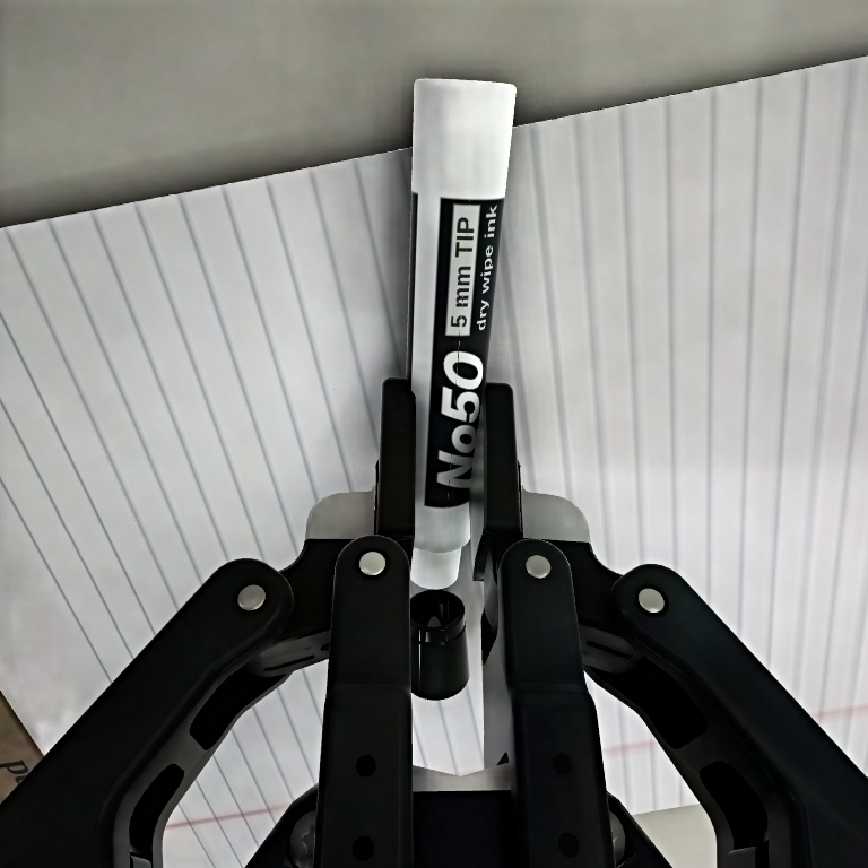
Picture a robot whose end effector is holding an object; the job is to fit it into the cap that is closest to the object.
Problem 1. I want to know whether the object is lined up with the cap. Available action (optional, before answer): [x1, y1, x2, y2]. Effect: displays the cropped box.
[320, 360, 590, 630]
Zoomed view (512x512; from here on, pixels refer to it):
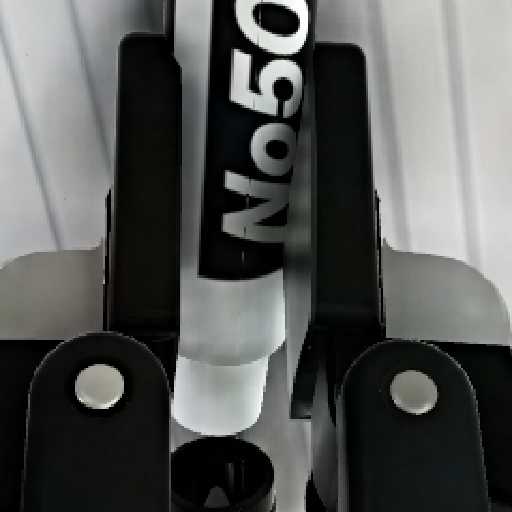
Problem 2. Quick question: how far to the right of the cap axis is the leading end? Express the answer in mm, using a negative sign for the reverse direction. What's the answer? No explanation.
0
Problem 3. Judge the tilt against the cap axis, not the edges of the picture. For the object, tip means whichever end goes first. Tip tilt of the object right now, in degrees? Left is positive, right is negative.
+4°
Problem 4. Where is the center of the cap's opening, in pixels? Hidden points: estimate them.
(216, 472)
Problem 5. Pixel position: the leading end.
(215, 404)
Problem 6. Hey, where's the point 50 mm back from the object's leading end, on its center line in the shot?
(238, 44)
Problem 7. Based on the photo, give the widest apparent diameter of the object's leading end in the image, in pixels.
94 px
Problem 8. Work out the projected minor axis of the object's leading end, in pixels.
60 px
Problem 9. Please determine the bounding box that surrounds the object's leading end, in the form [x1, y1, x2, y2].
[168, 375, 261, 435]
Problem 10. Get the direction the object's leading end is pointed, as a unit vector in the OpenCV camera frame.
[-0.05, 0.89, 0.45]
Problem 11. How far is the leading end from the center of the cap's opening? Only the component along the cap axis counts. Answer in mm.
11 mm
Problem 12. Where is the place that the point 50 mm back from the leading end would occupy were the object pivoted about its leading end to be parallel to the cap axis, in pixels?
(203, 43)
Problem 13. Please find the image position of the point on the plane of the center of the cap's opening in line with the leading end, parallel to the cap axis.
(217, 470)
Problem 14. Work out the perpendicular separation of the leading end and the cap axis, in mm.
0 mm
